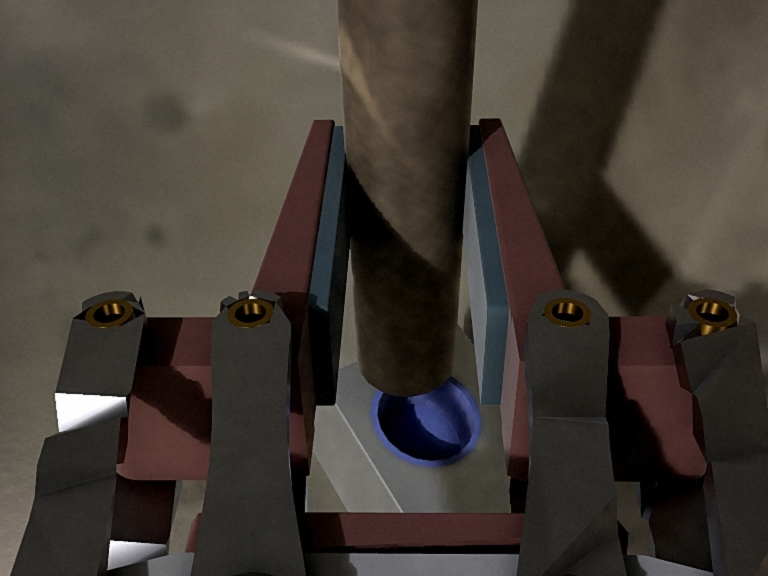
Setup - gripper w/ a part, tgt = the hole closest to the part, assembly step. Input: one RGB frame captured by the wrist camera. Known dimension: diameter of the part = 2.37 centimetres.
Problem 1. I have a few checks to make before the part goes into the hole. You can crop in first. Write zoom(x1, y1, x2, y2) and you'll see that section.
zoom(170, 50, 630, 510)
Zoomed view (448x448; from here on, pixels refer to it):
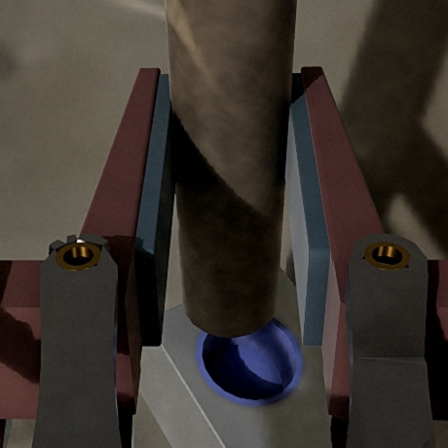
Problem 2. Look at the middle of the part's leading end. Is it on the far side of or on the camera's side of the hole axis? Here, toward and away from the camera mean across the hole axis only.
far side
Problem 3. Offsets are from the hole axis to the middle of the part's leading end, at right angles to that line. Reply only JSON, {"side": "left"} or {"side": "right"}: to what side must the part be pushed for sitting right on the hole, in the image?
{"side": "right"}
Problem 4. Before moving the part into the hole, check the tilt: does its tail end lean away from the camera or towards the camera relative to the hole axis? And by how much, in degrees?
1 degree away
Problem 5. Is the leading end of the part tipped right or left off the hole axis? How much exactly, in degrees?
10 degrees right
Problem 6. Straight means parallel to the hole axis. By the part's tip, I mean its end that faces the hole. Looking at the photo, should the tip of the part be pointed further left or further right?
It should be pointed further left.
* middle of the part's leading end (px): (230, 303)
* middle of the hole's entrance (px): (249, 356)
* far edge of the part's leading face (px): (242, 269)
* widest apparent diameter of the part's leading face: 92 px
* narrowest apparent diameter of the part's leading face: 73 px
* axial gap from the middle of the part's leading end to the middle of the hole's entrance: 18 mm
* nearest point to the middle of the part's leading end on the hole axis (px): (263, 320)
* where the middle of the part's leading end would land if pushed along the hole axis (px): (218, 339)
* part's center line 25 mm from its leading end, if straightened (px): (249, 243)
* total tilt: 11 degrees
